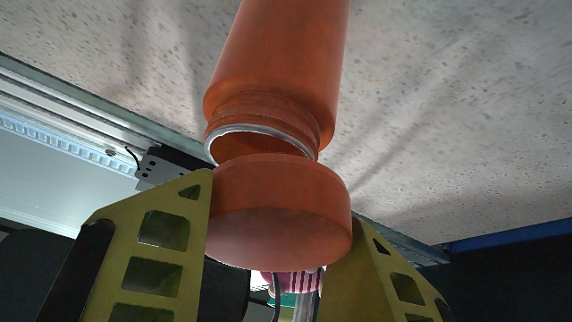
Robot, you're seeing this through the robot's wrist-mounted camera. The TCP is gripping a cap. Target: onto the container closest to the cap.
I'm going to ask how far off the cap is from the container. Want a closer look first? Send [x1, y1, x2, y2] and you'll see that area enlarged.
[110, 20, 410, 320]
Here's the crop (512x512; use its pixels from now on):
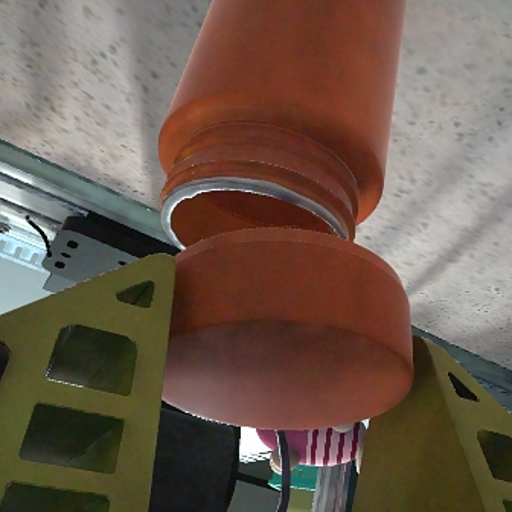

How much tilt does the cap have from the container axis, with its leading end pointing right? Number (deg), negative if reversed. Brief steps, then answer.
Leading end at (281, 301)
10 mm back along its center line: (279, 345)
If it were straight, that would be at (272, 347)
The difference has a component of 6.8 px right
At about 5.11 px/mm, that's 6.8 / 5.11 = 1.3 mm
Its rear end leans asin(1.3 / 10) = 7° that way, so its leading end points left
Answer: -7

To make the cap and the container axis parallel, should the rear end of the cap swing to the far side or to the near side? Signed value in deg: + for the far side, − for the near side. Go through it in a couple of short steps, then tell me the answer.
If it were straight, the cap would be seen about 66° from end-on
It's seen about 59° from end-on
Its rear end leans 66 - 59 = 7° to the near side, so its leading end points to the far side
Answer: 7

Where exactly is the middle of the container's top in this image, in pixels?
(253, 241)

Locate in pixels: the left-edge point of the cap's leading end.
(158, 287)

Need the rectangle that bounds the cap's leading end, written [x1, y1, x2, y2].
[158, 226, 404, 355]

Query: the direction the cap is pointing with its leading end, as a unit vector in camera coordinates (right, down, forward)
[0.03, -0.80, 0.60]

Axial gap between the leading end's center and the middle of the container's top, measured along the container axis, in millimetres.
12.2 mm

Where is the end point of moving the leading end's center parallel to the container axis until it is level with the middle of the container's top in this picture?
(292, 250)

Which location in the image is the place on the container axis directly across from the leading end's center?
(240, 291)
